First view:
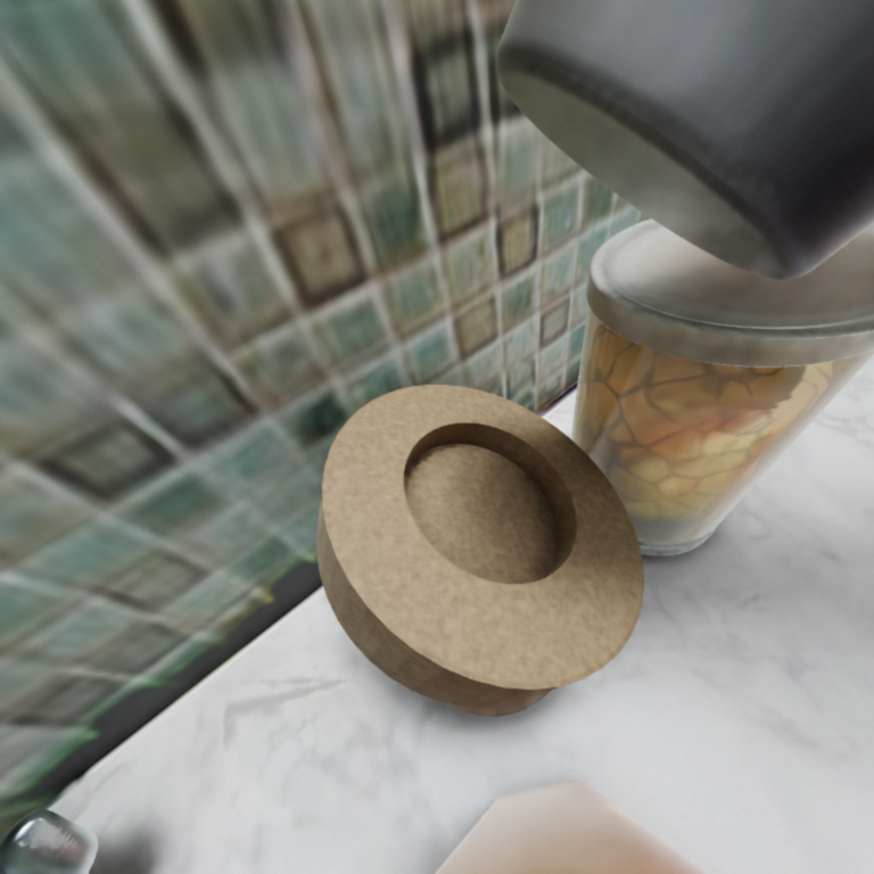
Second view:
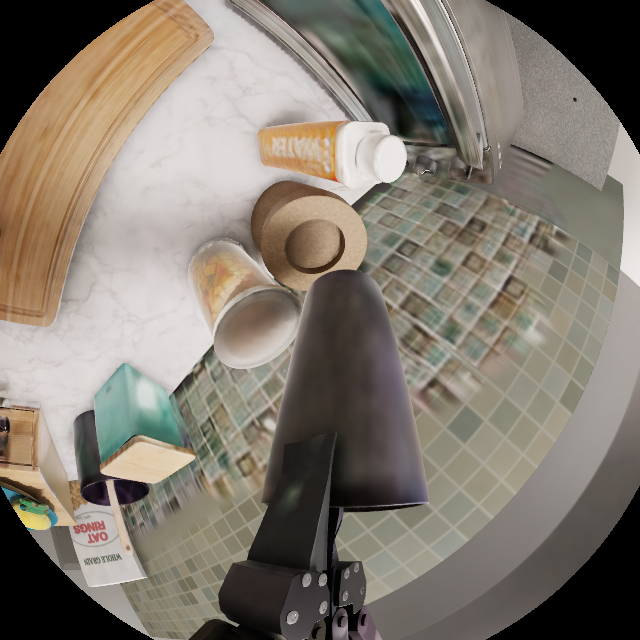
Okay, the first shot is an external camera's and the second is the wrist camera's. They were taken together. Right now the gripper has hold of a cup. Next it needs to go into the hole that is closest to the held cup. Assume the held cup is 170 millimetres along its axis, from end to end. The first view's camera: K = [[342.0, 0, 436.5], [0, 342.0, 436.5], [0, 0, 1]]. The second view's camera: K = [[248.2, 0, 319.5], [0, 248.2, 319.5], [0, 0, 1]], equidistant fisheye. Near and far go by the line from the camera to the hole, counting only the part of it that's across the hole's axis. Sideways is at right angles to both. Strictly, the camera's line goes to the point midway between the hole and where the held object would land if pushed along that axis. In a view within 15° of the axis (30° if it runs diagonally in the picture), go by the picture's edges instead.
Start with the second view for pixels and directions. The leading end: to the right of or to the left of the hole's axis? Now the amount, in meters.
right, 0.0114 m
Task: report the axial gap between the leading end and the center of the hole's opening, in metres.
0.1016 m
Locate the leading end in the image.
(343,300)
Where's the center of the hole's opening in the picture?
(315,247)
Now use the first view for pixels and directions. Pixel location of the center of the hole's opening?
(493,488)
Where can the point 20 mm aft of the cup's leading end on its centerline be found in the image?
(730,54)
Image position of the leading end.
(634,183)
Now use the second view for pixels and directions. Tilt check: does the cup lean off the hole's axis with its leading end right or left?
right
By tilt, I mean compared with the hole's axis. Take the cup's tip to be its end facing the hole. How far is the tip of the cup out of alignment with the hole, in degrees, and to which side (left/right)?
11.1 degrees, right
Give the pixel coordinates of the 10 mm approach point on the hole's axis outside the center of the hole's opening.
(316,251)
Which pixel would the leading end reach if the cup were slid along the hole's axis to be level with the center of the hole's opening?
(325,250)
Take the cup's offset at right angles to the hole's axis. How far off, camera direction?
7.5 mm too far from the camera.
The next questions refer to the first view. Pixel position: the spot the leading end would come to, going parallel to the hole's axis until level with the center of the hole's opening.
(462,478)
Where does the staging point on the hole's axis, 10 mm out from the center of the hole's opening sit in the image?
(503,474)
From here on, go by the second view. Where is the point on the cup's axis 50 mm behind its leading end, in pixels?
(344,342)
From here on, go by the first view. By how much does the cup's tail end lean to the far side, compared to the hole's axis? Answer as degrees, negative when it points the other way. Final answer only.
7.7
